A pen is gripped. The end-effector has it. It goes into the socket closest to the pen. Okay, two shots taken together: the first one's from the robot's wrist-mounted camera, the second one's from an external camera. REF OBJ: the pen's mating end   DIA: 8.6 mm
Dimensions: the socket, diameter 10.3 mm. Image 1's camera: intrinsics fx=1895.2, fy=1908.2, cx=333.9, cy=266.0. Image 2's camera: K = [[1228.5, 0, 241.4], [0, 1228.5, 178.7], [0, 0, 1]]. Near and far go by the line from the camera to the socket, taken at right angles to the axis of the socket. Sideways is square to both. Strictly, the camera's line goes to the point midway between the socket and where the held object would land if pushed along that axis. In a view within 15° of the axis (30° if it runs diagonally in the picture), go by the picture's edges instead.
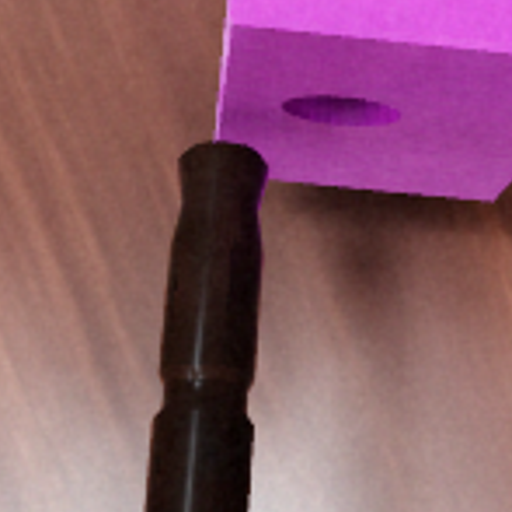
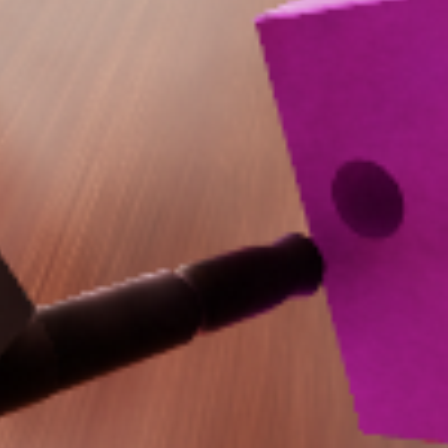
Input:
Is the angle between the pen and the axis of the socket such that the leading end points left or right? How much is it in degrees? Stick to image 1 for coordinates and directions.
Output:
Left, 1°

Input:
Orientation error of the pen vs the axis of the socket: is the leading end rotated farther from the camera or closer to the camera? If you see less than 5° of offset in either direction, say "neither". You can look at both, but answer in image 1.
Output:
Farther

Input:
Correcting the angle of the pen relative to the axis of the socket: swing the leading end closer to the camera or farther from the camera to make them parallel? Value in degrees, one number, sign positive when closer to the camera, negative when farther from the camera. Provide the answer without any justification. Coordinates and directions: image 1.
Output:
11

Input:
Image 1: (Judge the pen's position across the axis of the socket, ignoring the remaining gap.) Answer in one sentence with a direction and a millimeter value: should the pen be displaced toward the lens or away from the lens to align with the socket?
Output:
It should be displaced 6.5 mm toward the lens.
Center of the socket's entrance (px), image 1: (341, 111)
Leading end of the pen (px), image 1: (223, 156)
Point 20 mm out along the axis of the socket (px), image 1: (321, 347)
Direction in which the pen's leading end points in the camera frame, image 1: [0.05, -0.94, 0.33]
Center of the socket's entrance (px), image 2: (367, 199)
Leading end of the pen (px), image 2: (302, 263)
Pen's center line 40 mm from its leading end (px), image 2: (60, 346)
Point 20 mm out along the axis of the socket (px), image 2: (267, 264)
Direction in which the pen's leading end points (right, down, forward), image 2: [0.64, -0.16, 0.75]
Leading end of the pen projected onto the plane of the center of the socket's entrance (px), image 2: (318, 252)
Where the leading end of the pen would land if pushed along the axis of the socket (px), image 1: (227, 118)

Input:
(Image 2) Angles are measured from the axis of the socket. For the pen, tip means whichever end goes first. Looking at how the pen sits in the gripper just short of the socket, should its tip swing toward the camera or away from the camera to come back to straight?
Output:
Its tip should swing 5° toward the camera.

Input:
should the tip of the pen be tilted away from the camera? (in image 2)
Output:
no
